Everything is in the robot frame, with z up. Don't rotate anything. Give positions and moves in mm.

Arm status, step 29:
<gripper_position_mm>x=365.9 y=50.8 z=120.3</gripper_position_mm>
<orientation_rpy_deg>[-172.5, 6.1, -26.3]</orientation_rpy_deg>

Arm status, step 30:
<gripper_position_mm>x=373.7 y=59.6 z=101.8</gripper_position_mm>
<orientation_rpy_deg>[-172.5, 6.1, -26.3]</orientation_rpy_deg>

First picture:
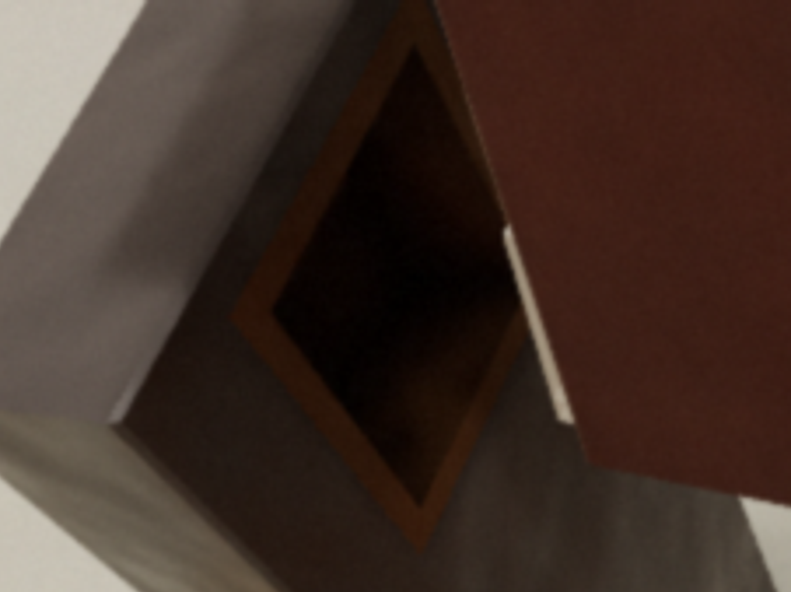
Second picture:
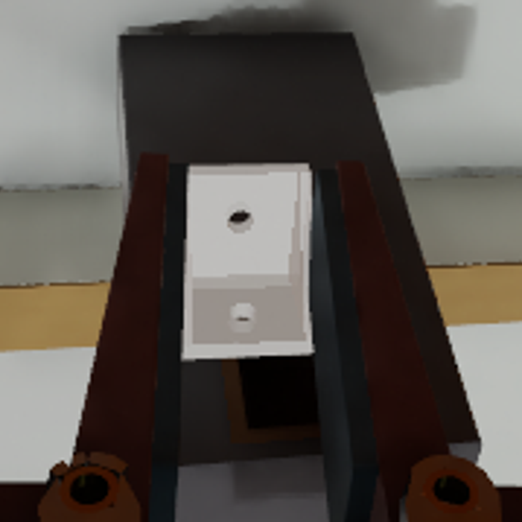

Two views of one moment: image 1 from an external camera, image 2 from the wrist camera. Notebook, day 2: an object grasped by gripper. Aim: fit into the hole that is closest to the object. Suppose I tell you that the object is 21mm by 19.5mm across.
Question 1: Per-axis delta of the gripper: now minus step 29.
x=7.8 y=8.8 z=-18.5
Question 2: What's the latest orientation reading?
[-172.5, 6.1, -26.3]
